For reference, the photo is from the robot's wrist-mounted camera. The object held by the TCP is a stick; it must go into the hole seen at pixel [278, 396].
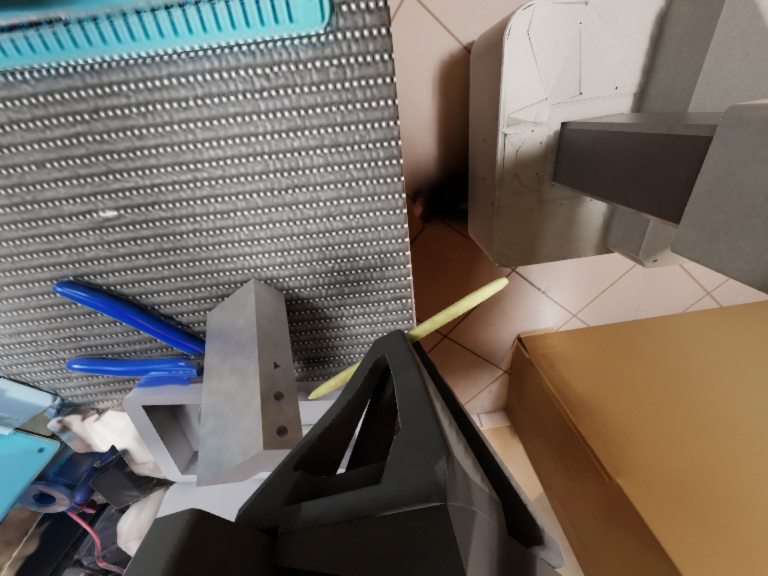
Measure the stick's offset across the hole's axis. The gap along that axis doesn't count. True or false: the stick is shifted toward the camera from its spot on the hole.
True

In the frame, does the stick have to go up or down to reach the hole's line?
It has to go up in the frame.
